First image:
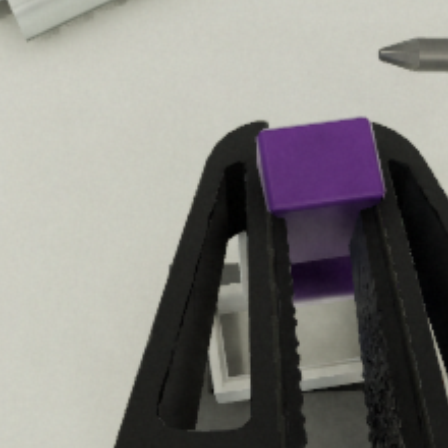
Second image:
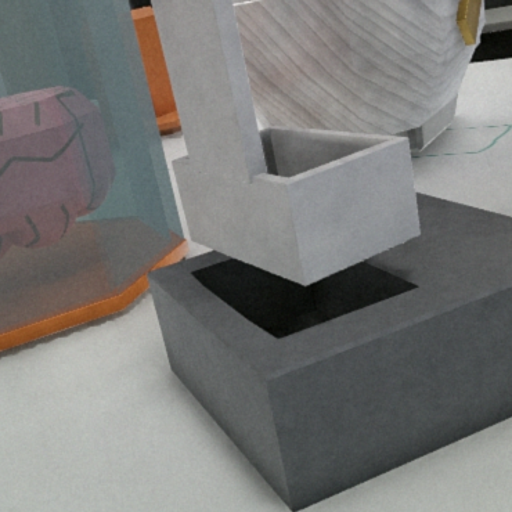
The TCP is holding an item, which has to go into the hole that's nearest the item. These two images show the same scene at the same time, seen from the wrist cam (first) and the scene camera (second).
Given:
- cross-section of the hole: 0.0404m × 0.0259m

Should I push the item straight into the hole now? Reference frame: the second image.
No. Twist the item 7° clockwise, as seen from its rear end. Shift the item 2 mm left. Then push it straight in.
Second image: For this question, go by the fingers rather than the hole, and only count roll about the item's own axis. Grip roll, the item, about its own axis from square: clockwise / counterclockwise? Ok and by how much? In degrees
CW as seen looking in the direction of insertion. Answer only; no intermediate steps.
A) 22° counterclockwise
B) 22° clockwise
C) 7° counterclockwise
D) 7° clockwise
C
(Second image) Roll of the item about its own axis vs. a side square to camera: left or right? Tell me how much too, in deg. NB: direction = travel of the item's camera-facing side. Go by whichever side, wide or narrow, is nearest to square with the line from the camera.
31° right
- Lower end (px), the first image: [293, 342]
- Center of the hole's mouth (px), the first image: [292, 338]
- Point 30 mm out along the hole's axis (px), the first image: [298, 311]
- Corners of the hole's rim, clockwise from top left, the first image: [207, 287], [374, 283], [380, 389], [208, 394]
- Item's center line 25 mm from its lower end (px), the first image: [297, 317]
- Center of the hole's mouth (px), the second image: [291, 279]
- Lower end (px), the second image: [296, 238]
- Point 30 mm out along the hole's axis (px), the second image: [259, 110]
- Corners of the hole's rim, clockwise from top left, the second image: [186, 273], [303, 234], [420, 286], [274, 340]
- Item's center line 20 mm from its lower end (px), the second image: [274, 126]
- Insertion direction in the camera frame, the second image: [0.21, 0.91, 0.37]
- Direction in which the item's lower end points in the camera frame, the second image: [0.22, 0.90, 0.38]
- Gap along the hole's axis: 7 mm
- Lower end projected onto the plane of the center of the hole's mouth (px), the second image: [302, 275]
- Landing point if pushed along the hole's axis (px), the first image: [292, 347]
